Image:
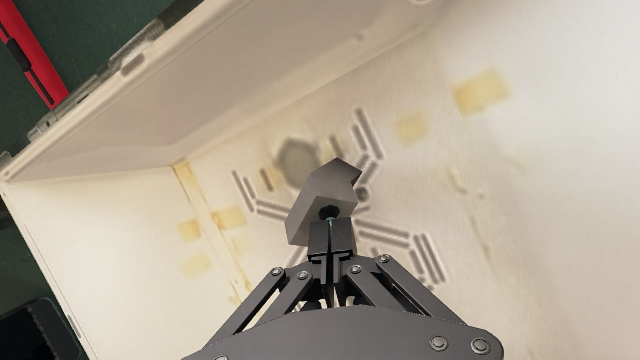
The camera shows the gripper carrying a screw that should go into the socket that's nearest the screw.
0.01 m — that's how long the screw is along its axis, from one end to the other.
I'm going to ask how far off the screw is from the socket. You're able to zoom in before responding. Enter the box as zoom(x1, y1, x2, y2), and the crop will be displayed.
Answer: zoom(270, 190, 370, 290)
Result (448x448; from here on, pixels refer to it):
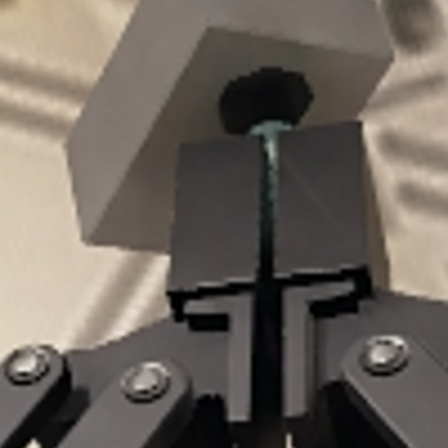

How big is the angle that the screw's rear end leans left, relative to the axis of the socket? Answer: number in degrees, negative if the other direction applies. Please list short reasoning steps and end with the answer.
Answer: Leading end at (270, 133)
10 mm back along its center line: (283, 223)
If it were straight, that would be at (294, 215)
The difference has a component of 13.5 px left
At about 11.18 px/mm, that's 13.5 / 11.18 = 1.2 mm
Its rear end leans asin(1.2 / 10) = 7° that way, so its leading end points right
Answer: 7

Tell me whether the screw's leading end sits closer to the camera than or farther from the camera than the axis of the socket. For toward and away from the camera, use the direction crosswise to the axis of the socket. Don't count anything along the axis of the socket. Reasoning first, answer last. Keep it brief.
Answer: Leading end at (270, 133), socket at (264, 103)
Gap along the axis ≈ 1.0 mm
Pushed straight in, it lands at (268, 125)
Its miss has a component of 21.8 px farther from the camera
Scale that way ≈ 7.13 px/mm
Offset = 21.8 / 7.13 = 3.1 mm
Answer: farther
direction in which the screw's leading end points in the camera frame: [-0.10, -0.74, 0.67]
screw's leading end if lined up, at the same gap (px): (266, 111)
